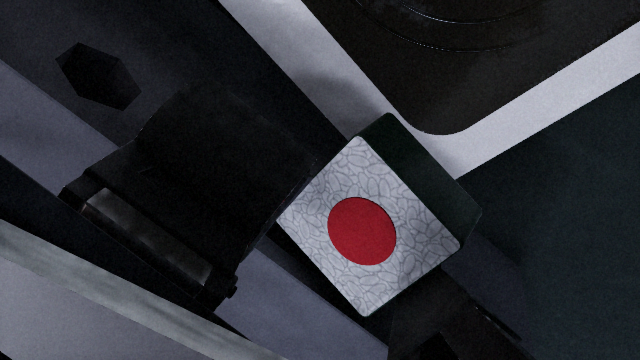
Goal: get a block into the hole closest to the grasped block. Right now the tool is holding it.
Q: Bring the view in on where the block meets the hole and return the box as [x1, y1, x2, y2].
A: [200, 100, 460, 360]
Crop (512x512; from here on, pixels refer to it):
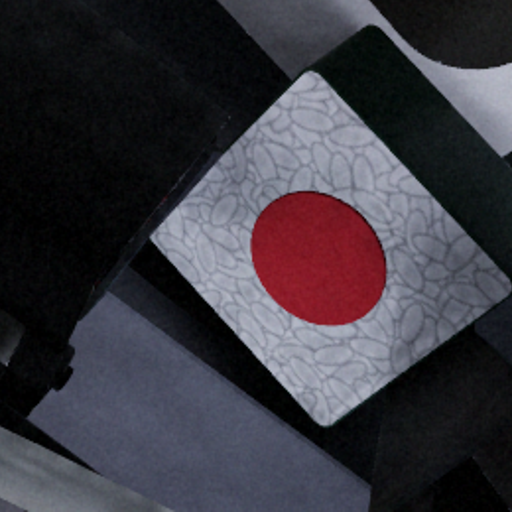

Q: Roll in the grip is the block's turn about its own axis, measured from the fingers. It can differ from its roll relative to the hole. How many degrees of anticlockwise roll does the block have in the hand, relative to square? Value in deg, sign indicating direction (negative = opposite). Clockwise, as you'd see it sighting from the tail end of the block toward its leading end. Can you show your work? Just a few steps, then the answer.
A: Across its leading end, its midline runs from (179, 204) to (351, 394)
Square in the fingers, that would run from (166, 219) to (360, 376)
So it's rolled about 14° clockwise
Answer: -14

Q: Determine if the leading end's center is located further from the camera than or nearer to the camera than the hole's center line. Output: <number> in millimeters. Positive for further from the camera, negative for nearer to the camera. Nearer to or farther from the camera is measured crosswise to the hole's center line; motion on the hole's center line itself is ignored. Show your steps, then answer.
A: Leading end at (264, 298), hole at (232, 283)
Gap along the axis ≈ 4.7 mm
Pushed straight in, it lands at (243, 315)
Its miss has a component of 11.2 px nearer to the camera
Scale that way ≈ 4.0 px/mm
Offset = 11.2 / 4.0 = 2.8 mm
Answer: -2.8

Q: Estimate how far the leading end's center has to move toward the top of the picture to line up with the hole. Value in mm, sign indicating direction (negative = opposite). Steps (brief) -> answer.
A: Leading end at (264, 298), hole at (232, 283)
Gap along the axis ≈ 4.7 mm
Pushed straight in, it lands at (243, 315)
Its miss has a component of 32.3 px toward the bottom of the picture
Scale that way ≈ 6.94 px/mm
Offset = 32.3 / 6.94 = 4.7 mm
Answer: 4.7

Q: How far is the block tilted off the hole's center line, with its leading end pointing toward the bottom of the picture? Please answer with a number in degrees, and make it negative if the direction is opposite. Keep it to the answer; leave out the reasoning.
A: 2

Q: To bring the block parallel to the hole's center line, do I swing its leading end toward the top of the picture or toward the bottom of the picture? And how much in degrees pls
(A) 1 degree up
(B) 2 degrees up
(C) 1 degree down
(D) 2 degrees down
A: B

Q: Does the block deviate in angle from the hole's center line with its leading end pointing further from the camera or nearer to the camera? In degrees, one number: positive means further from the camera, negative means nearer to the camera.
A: 3

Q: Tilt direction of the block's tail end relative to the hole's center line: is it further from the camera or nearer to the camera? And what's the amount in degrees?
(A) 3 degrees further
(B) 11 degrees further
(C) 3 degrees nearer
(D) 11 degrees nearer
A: C

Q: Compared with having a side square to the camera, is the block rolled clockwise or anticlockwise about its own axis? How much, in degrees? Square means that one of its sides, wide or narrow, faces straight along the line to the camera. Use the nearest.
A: Anticlockwise, 3 degrees

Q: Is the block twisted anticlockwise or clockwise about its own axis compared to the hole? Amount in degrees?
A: Clockwise, 20 degrees

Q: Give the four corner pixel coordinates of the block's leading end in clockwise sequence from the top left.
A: (141, 233), (213, 178), (377, 358), (323, 433)

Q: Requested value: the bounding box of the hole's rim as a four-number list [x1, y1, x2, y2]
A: [113, 162, 333, 410]

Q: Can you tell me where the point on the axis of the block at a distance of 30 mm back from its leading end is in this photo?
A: (406, 176)

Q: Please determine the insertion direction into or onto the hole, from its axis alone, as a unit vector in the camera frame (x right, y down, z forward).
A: [-0.64, 0.57, 0.51]

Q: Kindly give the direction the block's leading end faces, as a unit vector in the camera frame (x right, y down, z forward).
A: [-0.59, 0.59, 0.56]

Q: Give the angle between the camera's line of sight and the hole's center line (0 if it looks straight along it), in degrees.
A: 55 degrees

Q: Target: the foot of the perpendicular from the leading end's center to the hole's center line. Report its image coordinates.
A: (253, 266)

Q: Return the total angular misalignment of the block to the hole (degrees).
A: 4 degrees
